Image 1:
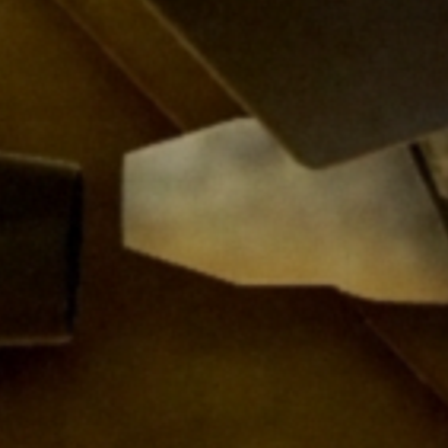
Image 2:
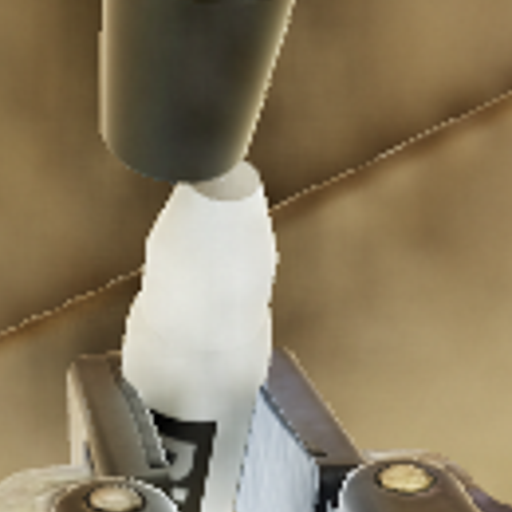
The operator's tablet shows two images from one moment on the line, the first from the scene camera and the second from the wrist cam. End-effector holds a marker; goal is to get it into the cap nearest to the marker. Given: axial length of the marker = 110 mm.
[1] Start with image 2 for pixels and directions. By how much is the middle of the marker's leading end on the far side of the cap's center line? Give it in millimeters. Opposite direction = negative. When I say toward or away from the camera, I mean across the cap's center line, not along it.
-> -0.1

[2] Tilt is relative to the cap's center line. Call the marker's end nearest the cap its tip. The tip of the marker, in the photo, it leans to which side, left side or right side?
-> left

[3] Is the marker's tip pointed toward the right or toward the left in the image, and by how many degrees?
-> Toward the left, 3°

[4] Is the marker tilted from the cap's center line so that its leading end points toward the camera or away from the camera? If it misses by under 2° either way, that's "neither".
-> neither
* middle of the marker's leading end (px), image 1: x=124, y=200
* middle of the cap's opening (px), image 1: x=71, y=253
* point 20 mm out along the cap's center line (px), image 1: x=303, y=267
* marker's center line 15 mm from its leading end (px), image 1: x=296, y=201
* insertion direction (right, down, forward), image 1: [-1.00, -0.06, 0.03]
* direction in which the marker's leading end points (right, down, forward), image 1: [-1.00, -0.01, 0.03]
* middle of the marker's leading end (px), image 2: x=222, y=177
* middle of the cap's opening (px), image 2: x=174, y=136
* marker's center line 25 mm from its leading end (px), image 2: x=197, y=346
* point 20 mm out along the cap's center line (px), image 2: x=150, y=275
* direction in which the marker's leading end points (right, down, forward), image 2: [-0.02, -0.80, -0.60]
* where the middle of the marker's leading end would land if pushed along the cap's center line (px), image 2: x=228, y=146
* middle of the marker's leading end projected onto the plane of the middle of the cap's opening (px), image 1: x=77, y=197
